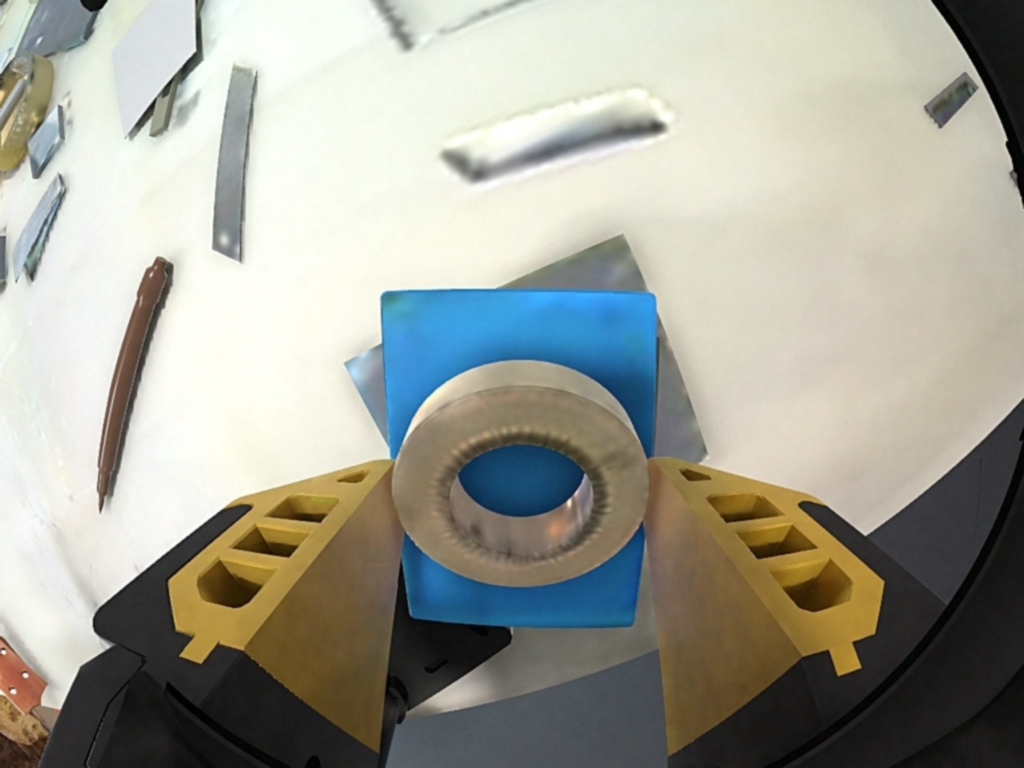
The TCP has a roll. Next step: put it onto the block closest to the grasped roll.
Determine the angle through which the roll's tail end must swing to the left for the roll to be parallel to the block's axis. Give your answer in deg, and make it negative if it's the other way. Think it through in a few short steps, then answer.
Leading end at (521, 468)
10 mm back along its center line: (521, 496)
If it were straight, that would be at (521, 486)
The difference has a component of 1.0 px to the left
At about 4.8 px/mm, that's 1.0 / 4.8 = 0.2 mm
Its tail end leans asin(0.2 / 10) = 1° that way, so its leading end points to the right
=> -1
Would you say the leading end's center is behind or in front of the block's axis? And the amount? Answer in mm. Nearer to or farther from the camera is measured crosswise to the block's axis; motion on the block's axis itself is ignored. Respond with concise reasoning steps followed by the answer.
Leading end at (521, 468), block at (524, 489)
Gap along the axis ≈ 8.3 mm
Pushed straight on, it lands at (520, 456)
Its miss has a component of 33.8 px toward the viewer
Scale that way ≈ 3.69 px/mm
Offset = 33.8 / 3.69 = 9.2 mm
=> 9.2 mm in front
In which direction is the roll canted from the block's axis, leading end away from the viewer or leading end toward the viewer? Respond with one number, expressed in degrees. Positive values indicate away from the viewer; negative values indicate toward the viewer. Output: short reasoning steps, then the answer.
If it were straight, the roll would be seen about 22° from end-on
It's seen about 36° from end-on
Its tail end leans 36 - 22 = 14° away from the viewer, so its leading end points toward the viewer
=> -14
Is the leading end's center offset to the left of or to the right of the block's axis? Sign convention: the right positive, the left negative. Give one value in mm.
-0.5
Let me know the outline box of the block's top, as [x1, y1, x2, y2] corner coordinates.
[378, 290, 665, 630]
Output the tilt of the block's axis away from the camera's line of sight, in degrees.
25
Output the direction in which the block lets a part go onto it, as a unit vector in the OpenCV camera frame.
[0.00, -0.19, 0.98]
